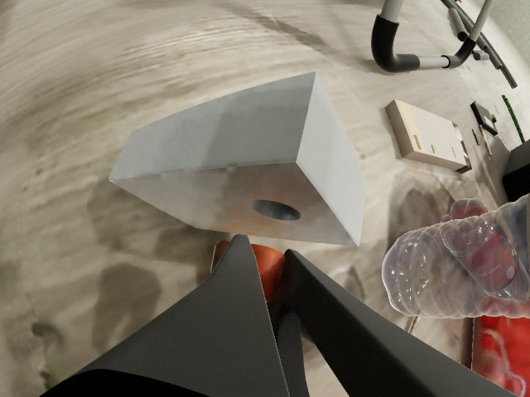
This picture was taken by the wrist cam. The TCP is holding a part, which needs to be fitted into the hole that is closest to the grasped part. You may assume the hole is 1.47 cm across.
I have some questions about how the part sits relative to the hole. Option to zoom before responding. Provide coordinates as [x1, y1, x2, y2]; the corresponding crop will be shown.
[220, 160, 340, 280]
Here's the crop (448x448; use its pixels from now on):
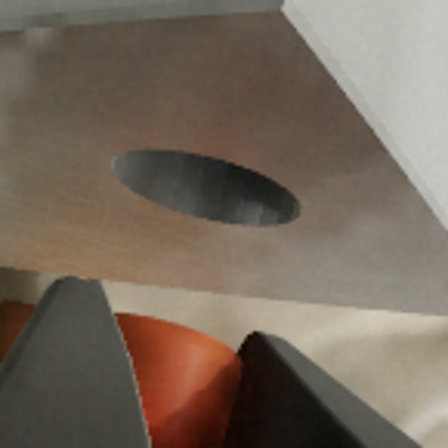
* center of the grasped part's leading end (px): (163, 337)
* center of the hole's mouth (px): (205, 190)
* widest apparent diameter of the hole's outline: 198 px
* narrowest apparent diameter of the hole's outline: 62 px
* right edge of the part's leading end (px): (245, 358)
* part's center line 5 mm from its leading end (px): (146, 400)
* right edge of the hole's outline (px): (300, 215)
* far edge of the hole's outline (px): (198, 217)
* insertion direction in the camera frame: [0.25, -0.90, 0.35]
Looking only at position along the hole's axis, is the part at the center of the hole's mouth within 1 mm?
no
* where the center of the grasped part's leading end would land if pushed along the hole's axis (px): (200, 199)
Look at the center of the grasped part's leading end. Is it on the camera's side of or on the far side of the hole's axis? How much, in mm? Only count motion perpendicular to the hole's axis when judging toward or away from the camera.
far side, 2.6 mm
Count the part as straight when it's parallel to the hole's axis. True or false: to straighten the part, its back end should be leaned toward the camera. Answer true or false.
false
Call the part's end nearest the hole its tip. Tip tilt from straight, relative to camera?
4° away from the camera.
